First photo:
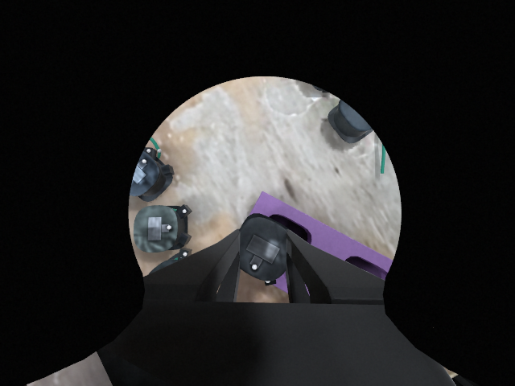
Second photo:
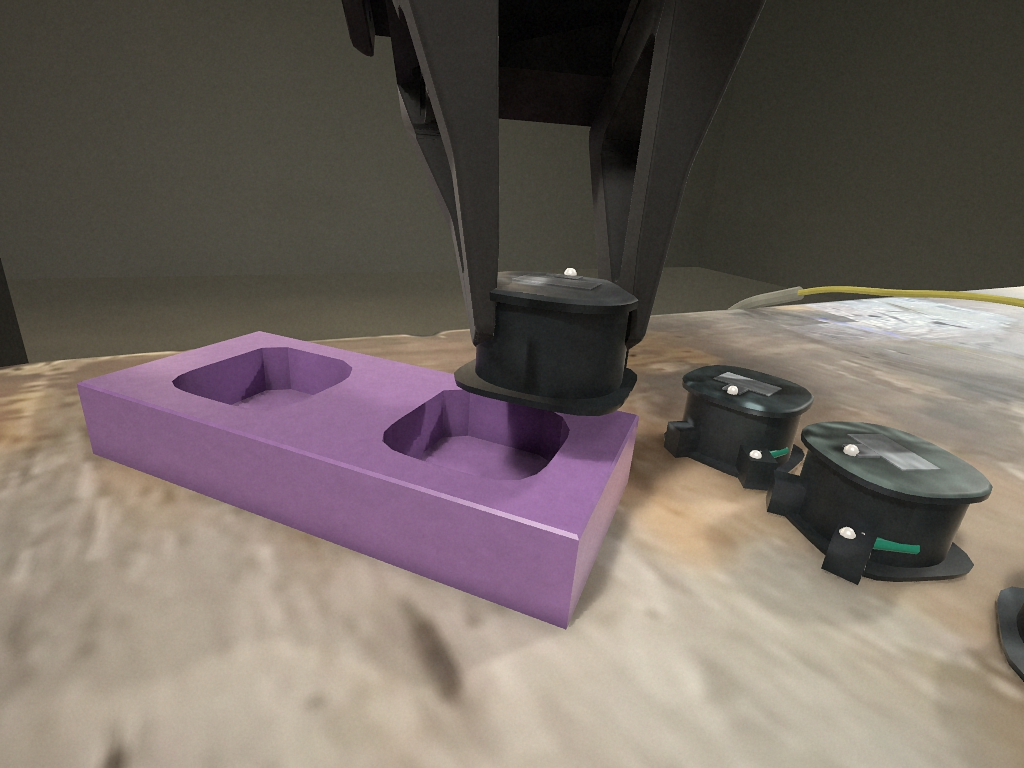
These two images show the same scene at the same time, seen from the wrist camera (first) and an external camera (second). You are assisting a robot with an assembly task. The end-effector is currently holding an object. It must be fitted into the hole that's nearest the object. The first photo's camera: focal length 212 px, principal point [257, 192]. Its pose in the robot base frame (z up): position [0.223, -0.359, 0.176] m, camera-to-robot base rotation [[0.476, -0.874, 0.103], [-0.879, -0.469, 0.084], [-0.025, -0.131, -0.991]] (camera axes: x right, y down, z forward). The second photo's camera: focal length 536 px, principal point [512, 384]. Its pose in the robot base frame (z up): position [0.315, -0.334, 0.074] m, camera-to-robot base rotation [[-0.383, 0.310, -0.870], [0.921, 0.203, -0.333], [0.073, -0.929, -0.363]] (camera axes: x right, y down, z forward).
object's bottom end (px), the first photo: [261, 245]
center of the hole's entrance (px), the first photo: [281, 244]
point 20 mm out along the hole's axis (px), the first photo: [284, 248]
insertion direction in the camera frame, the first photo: [0.03, 0.13, 0.99]
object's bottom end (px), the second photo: [550, 378]
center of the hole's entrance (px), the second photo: [483, 428]
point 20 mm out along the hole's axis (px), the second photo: [488, 344]
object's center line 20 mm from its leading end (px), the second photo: [559, 287]
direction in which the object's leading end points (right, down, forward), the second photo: [-0.07, 0.94, 0.33]
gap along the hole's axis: 12.9 mm
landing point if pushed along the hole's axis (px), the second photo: [544, 430]
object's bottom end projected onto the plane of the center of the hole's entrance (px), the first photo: [261, 243]
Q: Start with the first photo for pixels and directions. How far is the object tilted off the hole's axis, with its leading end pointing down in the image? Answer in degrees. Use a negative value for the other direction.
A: -2
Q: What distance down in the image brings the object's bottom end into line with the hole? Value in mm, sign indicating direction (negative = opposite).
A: 0.7
